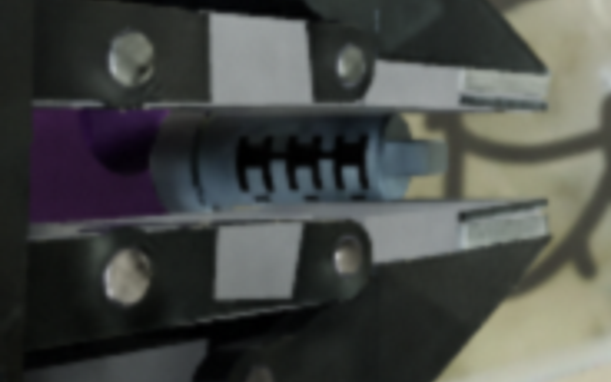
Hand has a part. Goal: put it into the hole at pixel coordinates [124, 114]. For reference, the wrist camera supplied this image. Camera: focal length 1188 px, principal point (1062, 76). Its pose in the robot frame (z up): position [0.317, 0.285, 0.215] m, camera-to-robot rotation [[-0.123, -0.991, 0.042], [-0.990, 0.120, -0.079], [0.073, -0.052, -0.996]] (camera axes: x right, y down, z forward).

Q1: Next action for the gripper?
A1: Swing the part's rear end 6.9° up in the image and 5.0° closer to the camera, pivoting on its leading end. Shift the part 7 mm up in the image and 15 mm farther from the camera. Then guide it straight in.

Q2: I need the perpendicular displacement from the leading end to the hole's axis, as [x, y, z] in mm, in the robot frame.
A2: [8.3, 0.0, -14.7]

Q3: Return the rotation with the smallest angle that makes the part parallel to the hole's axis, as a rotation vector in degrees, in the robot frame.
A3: [-6, 0, 6]

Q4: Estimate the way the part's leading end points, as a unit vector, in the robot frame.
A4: [0.11, 0.99, 0.10]

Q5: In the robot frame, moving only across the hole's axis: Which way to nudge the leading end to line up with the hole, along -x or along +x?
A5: +x
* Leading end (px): (181, 160)
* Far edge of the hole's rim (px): (165, 111)
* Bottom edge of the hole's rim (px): (133, 175)
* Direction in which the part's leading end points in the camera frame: [-0.99, 0.00, -0.17]
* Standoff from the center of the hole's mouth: 16 mm
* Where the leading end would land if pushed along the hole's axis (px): (48, 176)
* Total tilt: 8.5°
